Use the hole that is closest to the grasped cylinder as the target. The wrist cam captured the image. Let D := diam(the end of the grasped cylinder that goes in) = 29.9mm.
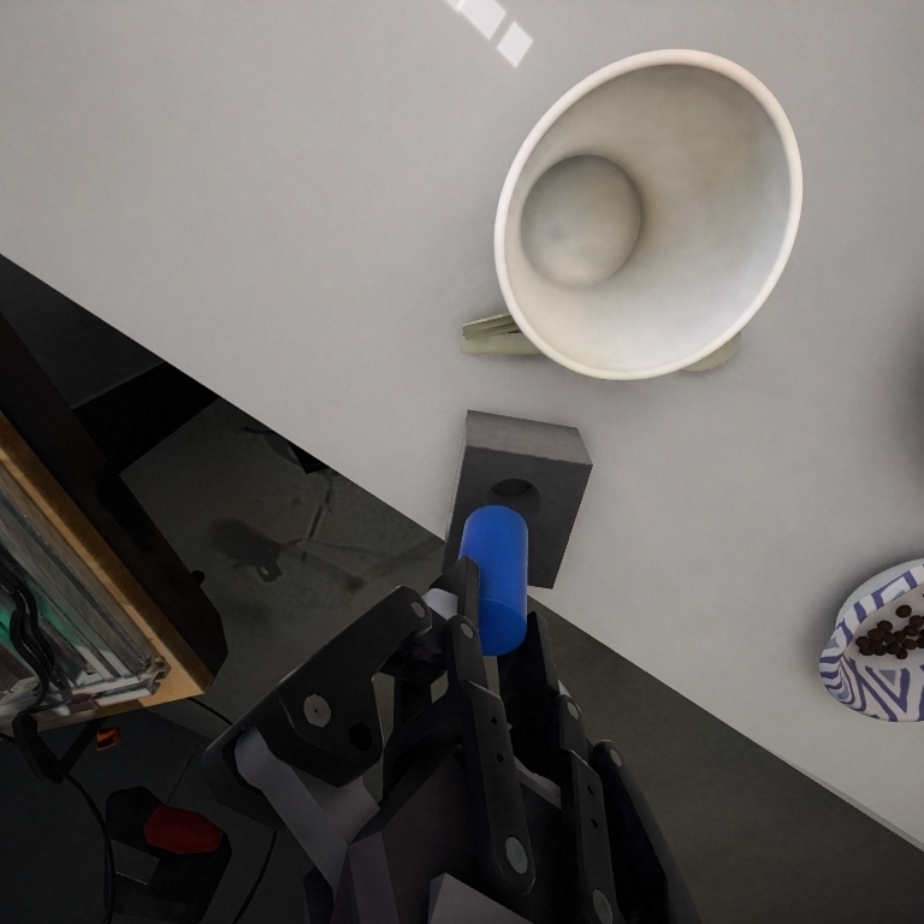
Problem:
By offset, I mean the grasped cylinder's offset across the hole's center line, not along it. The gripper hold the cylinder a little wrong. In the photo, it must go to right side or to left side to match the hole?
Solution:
Right side
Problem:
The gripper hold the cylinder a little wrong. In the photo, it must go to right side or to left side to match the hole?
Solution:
Right side
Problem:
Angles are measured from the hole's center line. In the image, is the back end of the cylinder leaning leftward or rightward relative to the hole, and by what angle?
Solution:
Leftward, 5°
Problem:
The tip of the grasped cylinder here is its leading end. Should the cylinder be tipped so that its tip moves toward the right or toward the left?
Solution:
Its tip should move toward the left.
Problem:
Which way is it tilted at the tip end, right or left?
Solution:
right
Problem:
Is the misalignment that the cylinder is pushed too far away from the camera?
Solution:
No
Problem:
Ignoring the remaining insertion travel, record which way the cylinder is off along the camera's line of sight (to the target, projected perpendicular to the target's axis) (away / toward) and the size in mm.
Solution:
Toward, 7.2 mm
